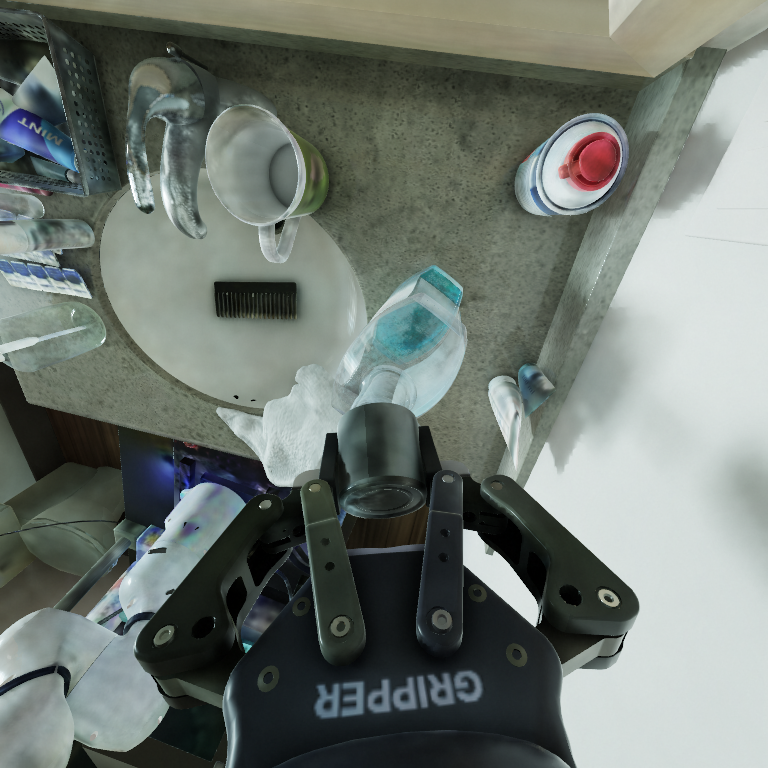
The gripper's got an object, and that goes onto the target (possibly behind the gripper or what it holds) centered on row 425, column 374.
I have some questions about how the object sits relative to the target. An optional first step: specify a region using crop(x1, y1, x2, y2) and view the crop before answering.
crop(240, 310, 450, 520)
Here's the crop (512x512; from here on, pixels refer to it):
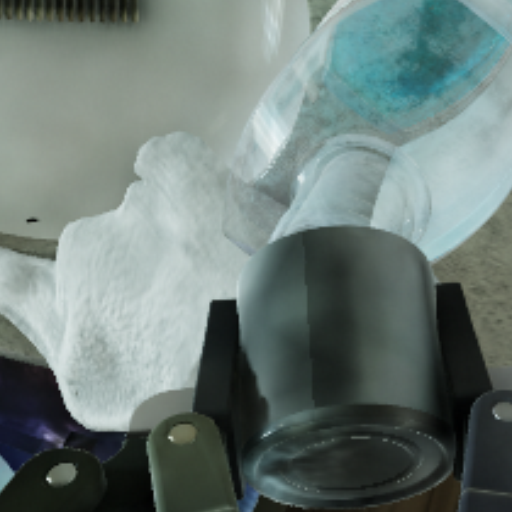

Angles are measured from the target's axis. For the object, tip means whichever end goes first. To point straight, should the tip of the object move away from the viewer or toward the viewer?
away

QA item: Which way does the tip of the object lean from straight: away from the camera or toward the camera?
The tip leans 16° toward the camera.

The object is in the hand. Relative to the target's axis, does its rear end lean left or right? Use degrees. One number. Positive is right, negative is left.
20

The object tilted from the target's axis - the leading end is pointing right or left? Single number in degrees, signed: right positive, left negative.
-20

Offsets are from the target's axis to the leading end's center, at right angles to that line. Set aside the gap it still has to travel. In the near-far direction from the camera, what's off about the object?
It's too near the camera.
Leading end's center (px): (335, 284)
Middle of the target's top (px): (328, 281)
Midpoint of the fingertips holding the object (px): (339, 325)
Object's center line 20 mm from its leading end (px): (342, 365)
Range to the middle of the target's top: 21.3 cm
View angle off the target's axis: 36 degrees
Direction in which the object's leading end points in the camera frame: [-0.08, -0.74, 0.67]
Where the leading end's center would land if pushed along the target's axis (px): (354, 231)
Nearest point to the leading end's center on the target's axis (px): (307, 337)
